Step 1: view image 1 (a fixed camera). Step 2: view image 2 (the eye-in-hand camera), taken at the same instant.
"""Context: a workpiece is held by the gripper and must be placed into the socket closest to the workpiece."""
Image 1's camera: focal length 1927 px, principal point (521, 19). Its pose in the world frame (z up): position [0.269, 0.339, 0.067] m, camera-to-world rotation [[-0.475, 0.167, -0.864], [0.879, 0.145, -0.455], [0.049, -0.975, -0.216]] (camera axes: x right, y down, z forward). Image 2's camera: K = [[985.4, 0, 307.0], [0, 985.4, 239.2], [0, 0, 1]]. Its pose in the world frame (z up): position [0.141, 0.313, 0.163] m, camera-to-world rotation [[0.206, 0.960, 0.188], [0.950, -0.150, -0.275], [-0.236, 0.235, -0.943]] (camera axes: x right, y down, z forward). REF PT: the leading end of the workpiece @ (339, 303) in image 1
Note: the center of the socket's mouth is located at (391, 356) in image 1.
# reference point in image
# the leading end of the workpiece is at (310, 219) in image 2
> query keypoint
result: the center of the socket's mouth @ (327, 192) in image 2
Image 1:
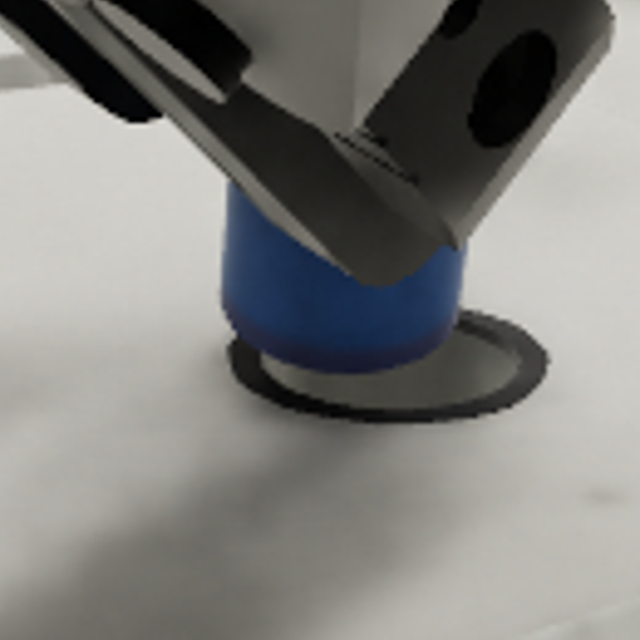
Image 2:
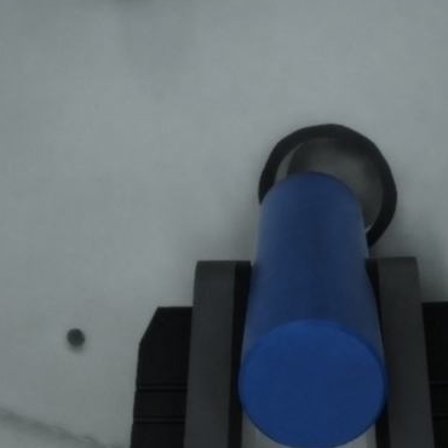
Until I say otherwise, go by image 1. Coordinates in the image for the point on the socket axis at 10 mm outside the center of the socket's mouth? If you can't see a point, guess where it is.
(396, 216)

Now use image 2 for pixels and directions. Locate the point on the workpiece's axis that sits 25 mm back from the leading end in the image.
(310, 288)

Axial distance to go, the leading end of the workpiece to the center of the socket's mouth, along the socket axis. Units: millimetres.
4 mm

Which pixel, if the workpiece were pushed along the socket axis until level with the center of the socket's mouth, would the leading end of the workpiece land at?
(316, 213)

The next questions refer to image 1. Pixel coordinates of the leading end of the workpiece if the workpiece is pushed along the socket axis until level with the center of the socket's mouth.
(337, 362)

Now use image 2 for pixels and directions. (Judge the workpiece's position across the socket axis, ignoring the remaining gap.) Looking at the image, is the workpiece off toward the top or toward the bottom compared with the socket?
It's off toward the bottom of the image.

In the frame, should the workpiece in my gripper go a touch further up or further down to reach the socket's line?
up

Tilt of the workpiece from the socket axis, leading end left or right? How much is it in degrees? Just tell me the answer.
13 deg left

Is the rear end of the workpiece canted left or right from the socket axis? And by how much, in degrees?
13 deg right

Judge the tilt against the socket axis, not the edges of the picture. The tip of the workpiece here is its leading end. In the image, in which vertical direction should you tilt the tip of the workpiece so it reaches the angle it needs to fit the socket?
Down

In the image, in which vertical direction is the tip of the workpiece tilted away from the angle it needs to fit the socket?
Up

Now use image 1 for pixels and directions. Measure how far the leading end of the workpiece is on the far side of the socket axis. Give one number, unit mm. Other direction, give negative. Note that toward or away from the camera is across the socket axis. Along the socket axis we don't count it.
-1

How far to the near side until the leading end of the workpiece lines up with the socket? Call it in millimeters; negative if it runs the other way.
-1
